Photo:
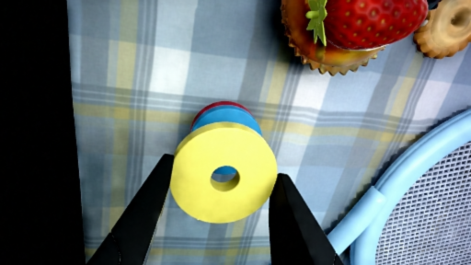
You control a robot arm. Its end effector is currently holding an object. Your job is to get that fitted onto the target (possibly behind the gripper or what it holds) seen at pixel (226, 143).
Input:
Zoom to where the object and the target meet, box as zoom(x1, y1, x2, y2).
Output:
zoom(120, 20, 310, 210)
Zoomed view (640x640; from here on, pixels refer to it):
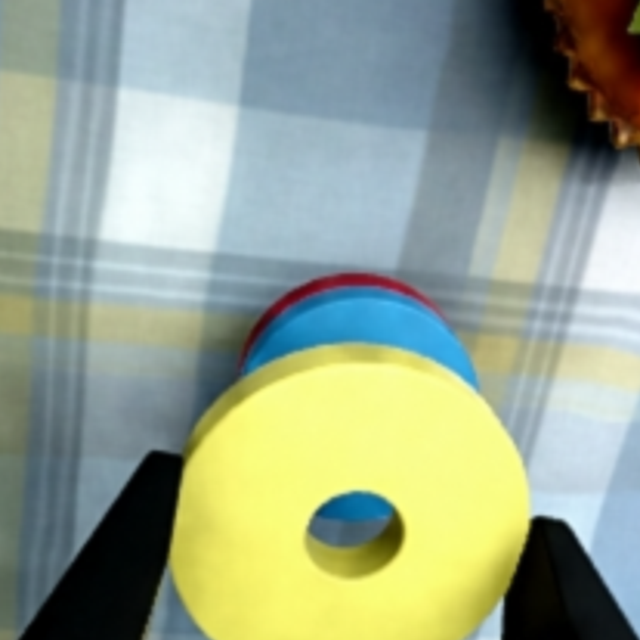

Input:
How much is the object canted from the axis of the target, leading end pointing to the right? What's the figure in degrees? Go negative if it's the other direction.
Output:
-2

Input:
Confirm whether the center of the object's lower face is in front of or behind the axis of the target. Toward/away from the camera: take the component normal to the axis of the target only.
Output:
In front

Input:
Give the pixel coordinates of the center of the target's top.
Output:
(360, 416)

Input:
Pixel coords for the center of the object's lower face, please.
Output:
(347, 505)

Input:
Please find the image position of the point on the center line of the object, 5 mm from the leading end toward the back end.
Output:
(352, 525)

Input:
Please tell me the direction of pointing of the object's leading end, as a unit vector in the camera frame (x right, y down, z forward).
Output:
[-0.17, -0.35, 0.92]

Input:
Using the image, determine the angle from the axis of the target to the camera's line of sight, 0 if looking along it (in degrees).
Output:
26

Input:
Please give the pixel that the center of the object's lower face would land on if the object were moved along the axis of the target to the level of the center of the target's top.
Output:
(323, 374)

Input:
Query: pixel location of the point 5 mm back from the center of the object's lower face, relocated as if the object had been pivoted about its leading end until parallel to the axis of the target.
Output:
(350, 526)
